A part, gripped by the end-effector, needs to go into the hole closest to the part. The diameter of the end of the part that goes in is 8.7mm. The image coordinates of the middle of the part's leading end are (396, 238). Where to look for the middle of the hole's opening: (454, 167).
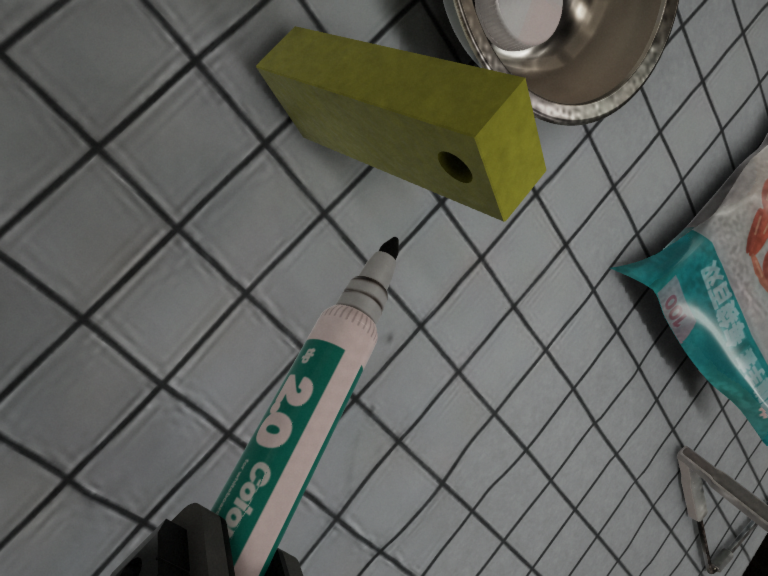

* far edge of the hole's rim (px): (449, 174)
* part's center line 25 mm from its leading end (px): (359, 308)
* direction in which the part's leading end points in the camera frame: [0.39, -0.78, 0.49]
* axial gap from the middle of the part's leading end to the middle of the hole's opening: 27.0 mm
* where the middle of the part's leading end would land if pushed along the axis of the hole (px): (453, 170)

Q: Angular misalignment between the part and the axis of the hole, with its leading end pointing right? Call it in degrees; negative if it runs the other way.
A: -10.5

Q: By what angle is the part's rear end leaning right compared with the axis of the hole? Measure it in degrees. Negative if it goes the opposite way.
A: 10.5

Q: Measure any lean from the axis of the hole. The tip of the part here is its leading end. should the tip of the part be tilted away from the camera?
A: no

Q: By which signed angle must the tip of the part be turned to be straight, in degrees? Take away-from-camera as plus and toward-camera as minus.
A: -19.1°

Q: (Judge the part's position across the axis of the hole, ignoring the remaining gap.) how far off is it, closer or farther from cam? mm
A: farther, 2.2 mm

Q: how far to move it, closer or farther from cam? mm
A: closer, 2.2 mm
